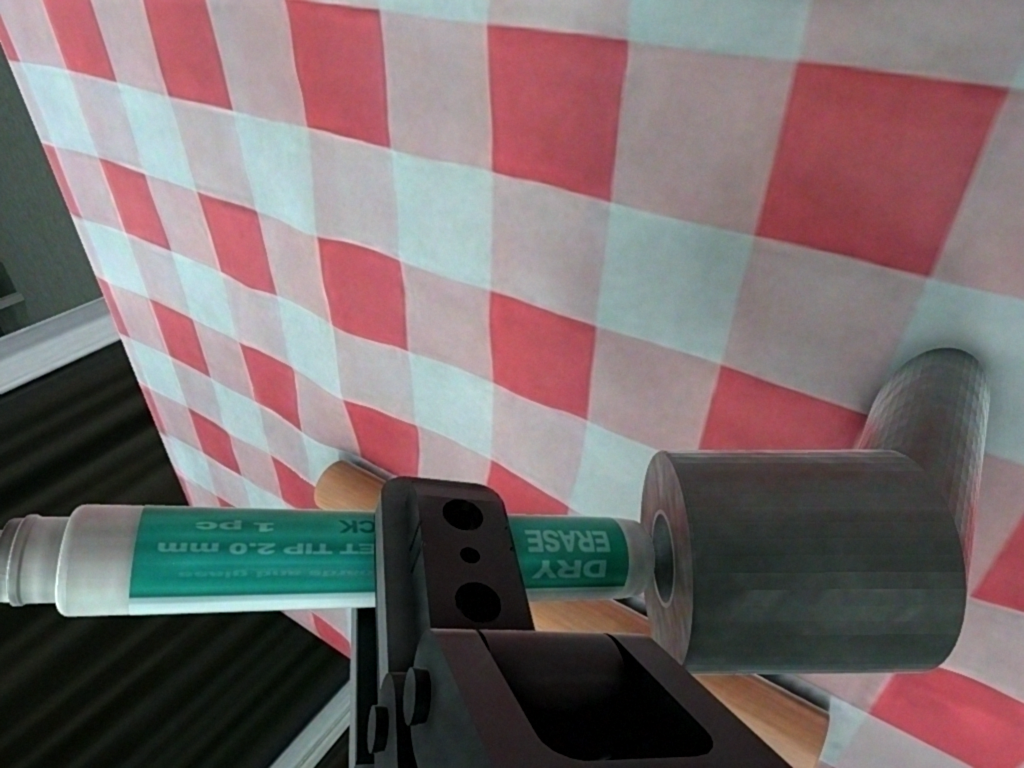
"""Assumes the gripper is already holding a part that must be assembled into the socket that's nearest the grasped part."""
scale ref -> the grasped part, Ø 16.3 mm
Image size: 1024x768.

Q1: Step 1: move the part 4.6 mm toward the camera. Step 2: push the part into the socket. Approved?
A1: Not yet. Swing the part's back end 22.5 deg away from the camera, pivoting on its leading end. Then make that move, and slide it straight in.
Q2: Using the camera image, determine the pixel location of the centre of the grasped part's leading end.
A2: (635, 557)
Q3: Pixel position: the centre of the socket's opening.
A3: (662, 557)
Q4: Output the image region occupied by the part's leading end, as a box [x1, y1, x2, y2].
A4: [615, 519, 657, 596]
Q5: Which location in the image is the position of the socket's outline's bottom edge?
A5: (665, 603)
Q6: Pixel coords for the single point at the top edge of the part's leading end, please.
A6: (633, 519)
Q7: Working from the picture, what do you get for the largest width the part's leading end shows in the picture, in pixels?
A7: 77
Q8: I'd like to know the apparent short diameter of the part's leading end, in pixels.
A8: 42
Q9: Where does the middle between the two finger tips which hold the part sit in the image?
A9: (427, 564)
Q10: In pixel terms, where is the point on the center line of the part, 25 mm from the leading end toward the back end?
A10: (526, 557)
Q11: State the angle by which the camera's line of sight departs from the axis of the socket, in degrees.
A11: 76.6
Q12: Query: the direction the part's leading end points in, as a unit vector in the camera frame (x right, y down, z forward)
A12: [0.92, 0.10, 0.39]
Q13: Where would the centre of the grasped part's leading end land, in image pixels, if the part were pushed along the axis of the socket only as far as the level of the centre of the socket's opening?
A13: (657, 557)
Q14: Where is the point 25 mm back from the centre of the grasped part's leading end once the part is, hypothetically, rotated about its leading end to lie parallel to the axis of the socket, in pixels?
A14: (515, 557)
